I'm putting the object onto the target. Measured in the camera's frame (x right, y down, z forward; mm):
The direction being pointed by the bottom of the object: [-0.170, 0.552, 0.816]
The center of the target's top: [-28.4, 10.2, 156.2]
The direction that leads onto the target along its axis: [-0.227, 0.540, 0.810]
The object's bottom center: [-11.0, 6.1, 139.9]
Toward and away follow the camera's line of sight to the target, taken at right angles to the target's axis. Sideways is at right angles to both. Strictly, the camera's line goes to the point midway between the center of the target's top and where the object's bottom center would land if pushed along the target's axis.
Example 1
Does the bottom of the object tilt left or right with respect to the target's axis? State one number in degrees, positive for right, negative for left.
3.3
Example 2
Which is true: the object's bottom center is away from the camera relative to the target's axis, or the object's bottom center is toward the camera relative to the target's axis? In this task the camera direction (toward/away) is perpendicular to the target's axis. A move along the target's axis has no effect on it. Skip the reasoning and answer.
Toward
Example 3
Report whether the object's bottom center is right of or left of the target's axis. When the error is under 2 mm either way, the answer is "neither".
Right
